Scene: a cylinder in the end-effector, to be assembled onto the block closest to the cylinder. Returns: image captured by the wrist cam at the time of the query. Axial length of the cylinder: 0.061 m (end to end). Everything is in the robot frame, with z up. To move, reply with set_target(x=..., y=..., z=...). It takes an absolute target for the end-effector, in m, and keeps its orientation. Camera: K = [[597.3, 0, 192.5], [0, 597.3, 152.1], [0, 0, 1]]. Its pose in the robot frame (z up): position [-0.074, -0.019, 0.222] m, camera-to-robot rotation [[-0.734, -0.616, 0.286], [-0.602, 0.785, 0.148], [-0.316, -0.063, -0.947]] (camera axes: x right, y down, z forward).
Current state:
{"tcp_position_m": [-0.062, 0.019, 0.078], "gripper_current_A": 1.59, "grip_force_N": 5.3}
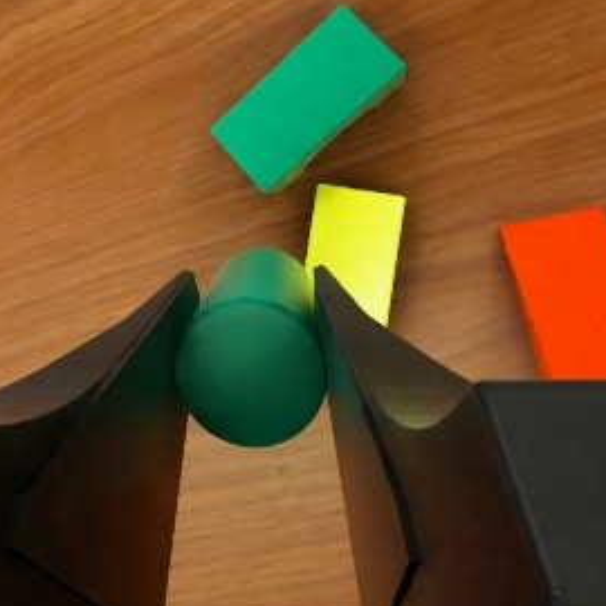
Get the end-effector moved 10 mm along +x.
set_target(x=-0.052, y=0.019, z=0.078)
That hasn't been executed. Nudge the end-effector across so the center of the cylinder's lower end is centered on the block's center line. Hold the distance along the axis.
set_target(x=-0.078, y=0.004, z=0.078)
